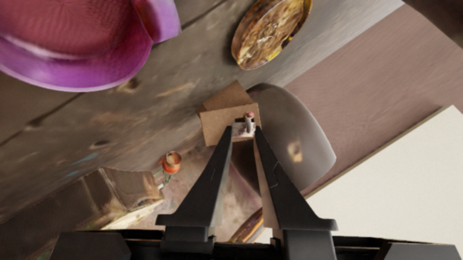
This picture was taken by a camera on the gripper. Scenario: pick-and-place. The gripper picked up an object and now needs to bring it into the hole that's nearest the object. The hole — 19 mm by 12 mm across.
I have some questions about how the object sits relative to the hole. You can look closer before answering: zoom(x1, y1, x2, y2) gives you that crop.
zoom(190, 100, 290, 200)
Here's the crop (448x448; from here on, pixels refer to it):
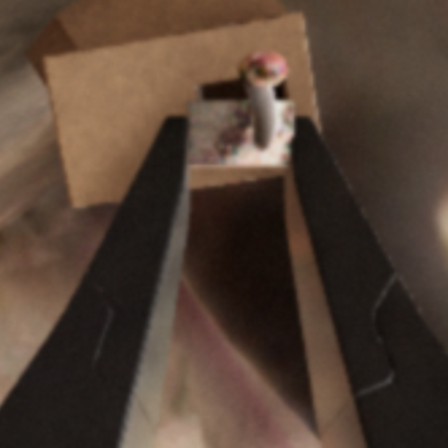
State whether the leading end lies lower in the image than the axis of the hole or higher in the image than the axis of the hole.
Lower
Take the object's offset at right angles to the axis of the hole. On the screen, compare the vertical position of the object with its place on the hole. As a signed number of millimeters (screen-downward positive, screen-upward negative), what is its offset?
+3.0 mm
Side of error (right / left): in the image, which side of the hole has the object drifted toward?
Left
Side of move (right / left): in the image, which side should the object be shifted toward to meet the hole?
Right
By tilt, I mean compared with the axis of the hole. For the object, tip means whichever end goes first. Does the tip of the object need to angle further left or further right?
Further right
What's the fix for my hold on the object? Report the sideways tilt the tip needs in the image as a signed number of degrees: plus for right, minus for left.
3°
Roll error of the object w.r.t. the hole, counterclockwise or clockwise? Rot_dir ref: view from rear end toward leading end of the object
Clockwise
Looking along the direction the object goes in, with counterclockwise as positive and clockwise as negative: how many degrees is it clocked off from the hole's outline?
-10°
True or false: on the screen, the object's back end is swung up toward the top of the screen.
True
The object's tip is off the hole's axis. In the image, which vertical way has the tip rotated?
Down
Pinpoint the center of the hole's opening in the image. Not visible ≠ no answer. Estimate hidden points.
(244, 106)
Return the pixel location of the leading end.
(237, 137)
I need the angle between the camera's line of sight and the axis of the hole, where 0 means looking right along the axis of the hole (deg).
6°
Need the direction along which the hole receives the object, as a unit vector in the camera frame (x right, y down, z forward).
[0.06, -0.14, 0.99]
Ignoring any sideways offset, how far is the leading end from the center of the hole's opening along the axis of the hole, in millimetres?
Unclear from nearly end-on: probably 18 to 36 mm. A look from the side would settle it.
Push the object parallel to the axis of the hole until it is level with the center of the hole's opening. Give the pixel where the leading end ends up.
(237, 120)
